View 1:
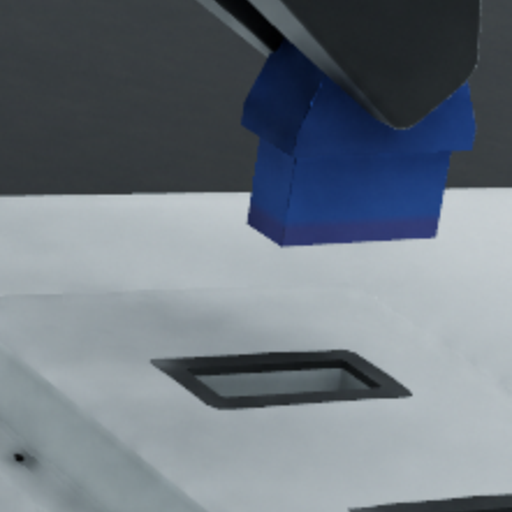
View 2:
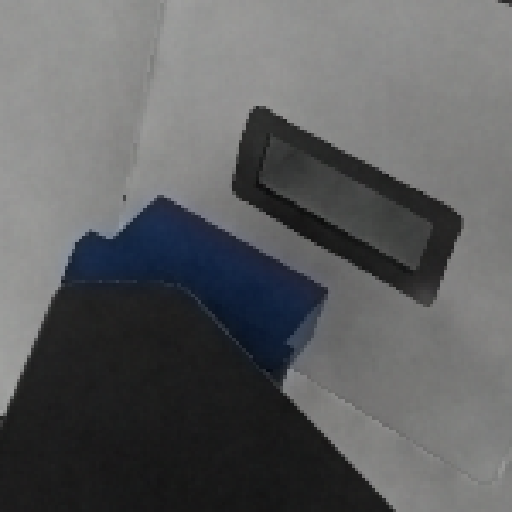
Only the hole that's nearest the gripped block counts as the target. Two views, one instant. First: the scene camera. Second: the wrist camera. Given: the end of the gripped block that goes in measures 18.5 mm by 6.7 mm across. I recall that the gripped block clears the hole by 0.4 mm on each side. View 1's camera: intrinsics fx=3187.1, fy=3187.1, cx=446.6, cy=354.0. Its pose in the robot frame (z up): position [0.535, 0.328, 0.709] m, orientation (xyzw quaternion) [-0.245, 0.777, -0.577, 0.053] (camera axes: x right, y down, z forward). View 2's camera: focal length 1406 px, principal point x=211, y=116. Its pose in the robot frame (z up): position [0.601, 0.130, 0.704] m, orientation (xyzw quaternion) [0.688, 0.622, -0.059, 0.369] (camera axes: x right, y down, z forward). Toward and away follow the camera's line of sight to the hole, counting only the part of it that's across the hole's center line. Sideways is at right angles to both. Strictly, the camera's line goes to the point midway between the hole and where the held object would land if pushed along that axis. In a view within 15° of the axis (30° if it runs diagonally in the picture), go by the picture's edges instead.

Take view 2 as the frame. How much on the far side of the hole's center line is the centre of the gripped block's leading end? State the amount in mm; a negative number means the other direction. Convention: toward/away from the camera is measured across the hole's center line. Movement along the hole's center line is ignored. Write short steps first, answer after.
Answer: View 2: leading end at x=235, y=265, hole at x=340, y=204
View 1: leading end at x=342, y=230, hole at x=284, y=378
Let g be the gap along the axis, d the offset away from view 2's camera, and s the offset downward in view 2
s ≈ -2.9 mm
In view 2 it looks 11.0 mm out along the axis: 0.67 g + 0.74 d + 0.01 s = 11.0
In view 1 it looks 15.4 mm out along the axis: 0.94 g + 0.33 d - 0.09 s = 15.4
Solving: g = 15.9 mm, d = 0.5 mm
=> 0.5
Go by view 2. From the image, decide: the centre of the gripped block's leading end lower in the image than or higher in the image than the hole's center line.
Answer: higher
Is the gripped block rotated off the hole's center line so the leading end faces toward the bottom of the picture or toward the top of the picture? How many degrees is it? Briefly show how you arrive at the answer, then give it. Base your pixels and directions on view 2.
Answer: Leading end at x=235, y=265
10 mm back along its center line: x=178, y=326
If it were straight, that would be at x=175, y=323
The difference has a component of 3.8 px toward the bottom of the picture
At about 11.38 px/mm, that's 3.8 / 11.38 = 0.3 mm
Its tail end leans asin(0.3 / 10) = 2° that way, so its leading end points toward the top of the picture
=> up, 2°
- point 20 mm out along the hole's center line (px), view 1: x=321, y=190
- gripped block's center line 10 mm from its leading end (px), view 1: x=358, y=135
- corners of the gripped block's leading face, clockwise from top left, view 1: x=245, y=223, x=400, y=215, x=436, y=238, x=281, y=247
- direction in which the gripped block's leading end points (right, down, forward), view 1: [-0.17, 0.92, 0.35]
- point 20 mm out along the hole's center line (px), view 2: x=236, y=309
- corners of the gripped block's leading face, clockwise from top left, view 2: x=159, y=193, x=329, y=289, x=312, y=339, x=148, y=243
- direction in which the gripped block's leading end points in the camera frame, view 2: [0.51, -0.45, 0.73]
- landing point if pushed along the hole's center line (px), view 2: x=318, y=185
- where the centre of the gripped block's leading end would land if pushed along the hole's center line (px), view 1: x=312, y=380
